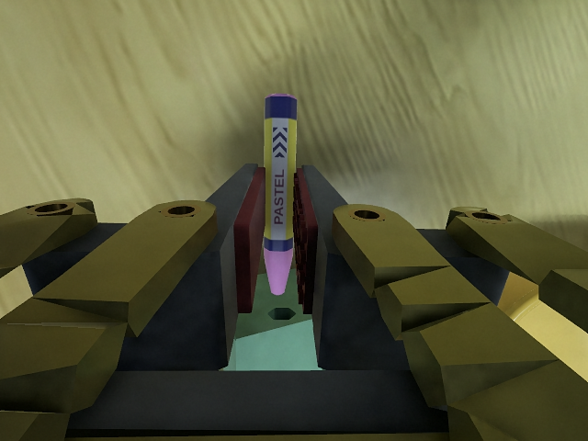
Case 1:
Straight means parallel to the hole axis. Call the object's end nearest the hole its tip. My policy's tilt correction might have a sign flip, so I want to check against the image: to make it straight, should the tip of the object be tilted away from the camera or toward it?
The tip should be tilted toward the camera.

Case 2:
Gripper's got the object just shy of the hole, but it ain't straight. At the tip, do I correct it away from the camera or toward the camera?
Toward

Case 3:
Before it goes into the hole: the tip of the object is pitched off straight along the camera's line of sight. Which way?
Away from the lens

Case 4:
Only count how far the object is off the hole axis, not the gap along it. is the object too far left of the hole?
yes

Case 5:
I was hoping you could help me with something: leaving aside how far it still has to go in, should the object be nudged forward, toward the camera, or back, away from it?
back

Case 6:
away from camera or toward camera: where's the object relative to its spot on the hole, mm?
toward camera, 7.0 mm
